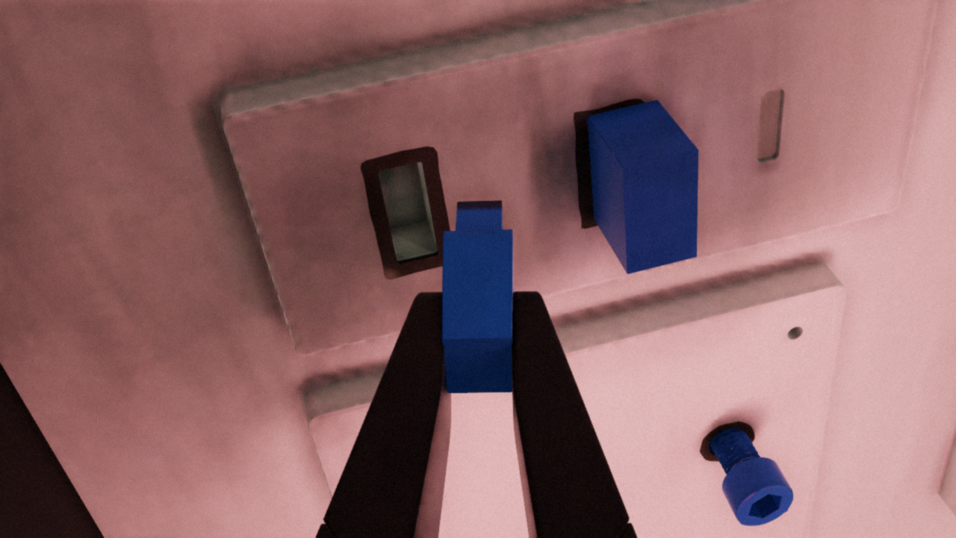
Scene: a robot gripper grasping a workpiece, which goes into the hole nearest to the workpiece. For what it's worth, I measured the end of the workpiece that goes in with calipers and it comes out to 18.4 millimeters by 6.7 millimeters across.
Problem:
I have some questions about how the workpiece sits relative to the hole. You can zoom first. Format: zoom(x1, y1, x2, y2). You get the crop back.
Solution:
zoom(200, 10, 650, 460)
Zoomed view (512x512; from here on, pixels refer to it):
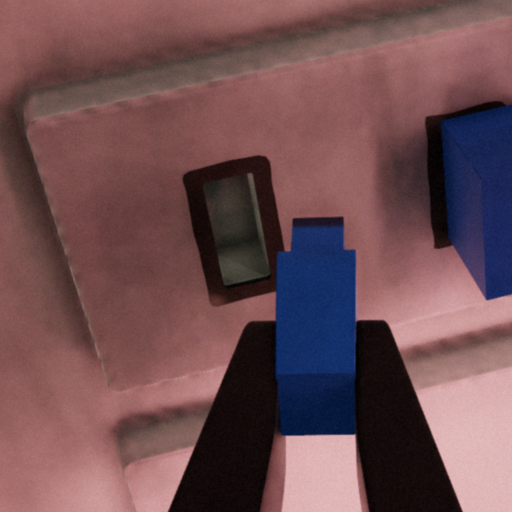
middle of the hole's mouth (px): [238, 233]
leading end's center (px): [321, 274]
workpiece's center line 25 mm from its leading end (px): [317, 400]
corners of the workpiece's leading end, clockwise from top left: [292, 218], [343, 216], [348, 327], [300, 328]
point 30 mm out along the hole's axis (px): [279, 364]
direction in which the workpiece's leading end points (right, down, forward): [0.02, -0.60, 0.80]
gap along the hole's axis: 16.6 mm
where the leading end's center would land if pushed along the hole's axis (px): [295, 209]
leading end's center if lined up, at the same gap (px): [259, 300]
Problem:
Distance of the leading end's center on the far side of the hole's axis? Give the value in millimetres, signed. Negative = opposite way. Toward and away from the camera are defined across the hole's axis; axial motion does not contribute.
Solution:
-0.7
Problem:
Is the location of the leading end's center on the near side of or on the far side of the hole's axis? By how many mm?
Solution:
near side, 0.7 mm
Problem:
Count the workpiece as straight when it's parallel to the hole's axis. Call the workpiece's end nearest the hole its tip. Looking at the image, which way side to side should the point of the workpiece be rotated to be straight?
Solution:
Left
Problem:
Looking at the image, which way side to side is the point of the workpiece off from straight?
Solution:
Right
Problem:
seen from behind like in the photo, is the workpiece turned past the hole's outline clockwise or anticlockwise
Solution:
clockwise
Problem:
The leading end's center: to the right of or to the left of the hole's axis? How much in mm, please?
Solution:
right, 9.0 mm
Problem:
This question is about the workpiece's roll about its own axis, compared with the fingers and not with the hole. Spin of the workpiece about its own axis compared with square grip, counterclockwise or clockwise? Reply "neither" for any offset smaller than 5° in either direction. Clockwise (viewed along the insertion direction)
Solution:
neither
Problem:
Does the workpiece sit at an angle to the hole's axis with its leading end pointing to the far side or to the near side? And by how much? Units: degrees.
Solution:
far side, 4°
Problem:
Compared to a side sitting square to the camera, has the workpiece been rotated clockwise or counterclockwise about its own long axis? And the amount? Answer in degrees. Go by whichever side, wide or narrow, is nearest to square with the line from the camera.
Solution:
counterclockwise, 4°
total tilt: 14°
